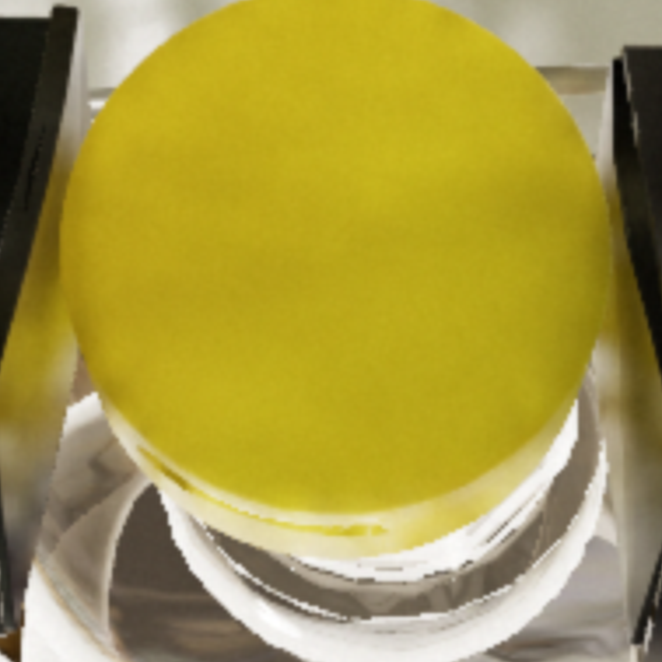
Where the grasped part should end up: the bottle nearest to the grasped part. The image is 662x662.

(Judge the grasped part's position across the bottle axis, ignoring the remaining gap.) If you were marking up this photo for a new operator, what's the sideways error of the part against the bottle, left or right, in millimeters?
Left, 4 mm
